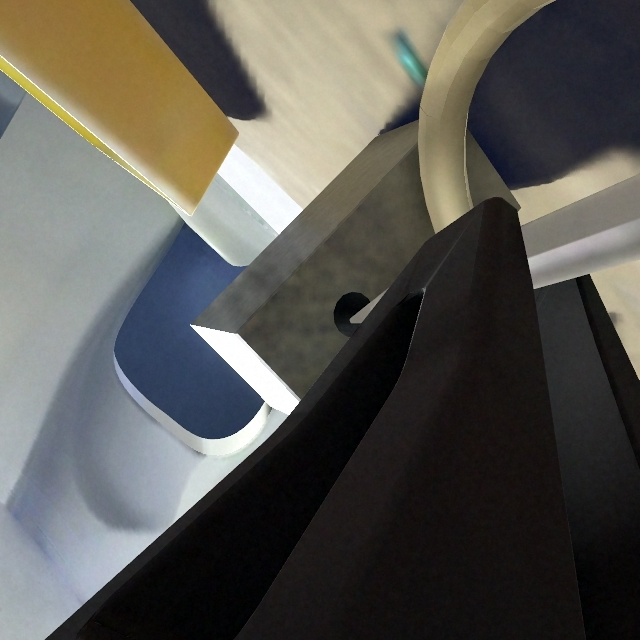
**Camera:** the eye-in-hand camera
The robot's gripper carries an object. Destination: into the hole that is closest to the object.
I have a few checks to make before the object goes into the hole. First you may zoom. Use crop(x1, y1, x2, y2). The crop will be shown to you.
crop(310, 260, 410, 360)
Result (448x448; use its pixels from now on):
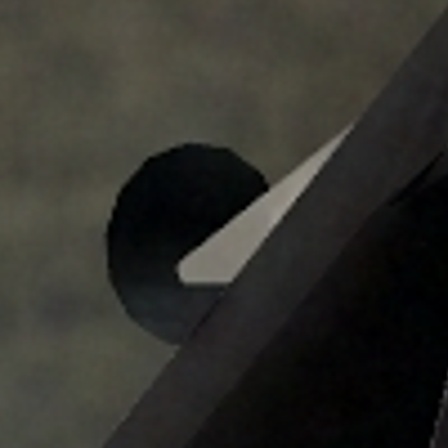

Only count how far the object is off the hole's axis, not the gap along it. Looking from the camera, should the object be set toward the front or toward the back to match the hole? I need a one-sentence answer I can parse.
It should be set toward the back.

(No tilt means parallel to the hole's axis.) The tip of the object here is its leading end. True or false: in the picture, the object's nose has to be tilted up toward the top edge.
True

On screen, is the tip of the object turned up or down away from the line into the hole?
down

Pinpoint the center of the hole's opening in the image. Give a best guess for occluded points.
(196, 245)

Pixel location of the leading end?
(188, 271)

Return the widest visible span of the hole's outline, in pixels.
204 px

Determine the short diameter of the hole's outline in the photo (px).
177 px

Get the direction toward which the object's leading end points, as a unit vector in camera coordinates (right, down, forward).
[-0.42, 0.17, 0.89]

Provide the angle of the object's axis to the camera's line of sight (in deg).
29 degrees

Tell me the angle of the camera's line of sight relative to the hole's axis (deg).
29 degrees

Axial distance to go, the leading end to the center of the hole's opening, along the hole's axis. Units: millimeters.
2.9 mm

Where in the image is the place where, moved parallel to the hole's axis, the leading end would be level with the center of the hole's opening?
(155, 267)

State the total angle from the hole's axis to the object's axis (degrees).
12 degrees

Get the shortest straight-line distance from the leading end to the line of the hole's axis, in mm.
2.2 mm
